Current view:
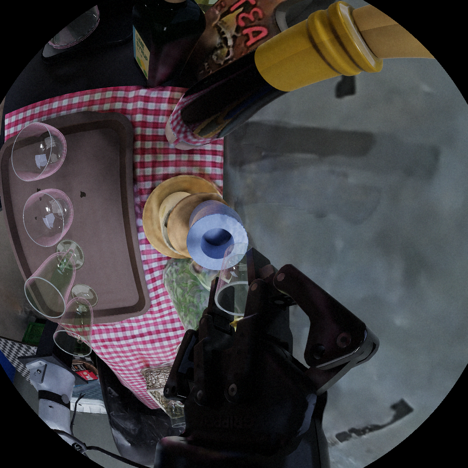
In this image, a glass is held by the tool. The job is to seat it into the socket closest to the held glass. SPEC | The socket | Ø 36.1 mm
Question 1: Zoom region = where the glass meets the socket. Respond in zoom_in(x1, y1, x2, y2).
zoom_in(170, 230, 290, 350)
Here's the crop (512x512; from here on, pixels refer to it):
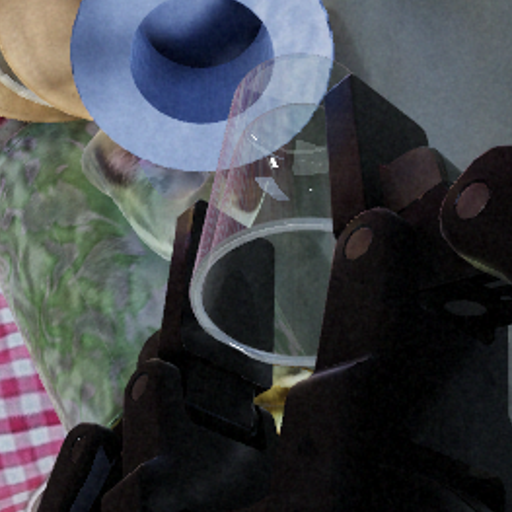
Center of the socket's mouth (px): (201, 60)
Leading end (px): (299, 106)
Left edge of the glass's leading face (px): (233, 110)
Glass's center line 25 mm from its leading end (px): (301, 181)
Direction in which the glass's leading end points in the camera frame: [0.01, -0.50, 0.87]
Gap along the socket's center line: 24.1 mm
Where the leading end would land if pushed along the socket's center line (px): (288, 61)
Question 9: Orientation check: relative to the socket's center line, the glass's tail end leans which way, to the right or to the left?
Left
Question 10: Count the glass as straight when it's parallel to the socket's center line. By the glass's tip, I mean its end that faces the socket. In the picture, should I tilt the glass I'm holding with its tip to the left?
Yes
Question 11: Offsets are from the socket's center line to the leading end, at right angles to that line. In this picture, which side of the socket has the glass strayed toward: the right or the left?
It has strayed toward the right.
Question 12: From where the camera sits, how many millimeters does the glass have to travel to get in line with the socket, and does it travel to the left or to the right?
21.4 mm, to the left
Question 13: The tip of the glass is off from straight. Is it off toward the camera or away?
toward
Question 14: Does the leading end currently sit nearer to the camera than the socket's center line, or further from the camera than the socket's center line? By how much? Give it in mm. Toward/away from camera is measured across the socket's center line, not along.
3.3 mm further
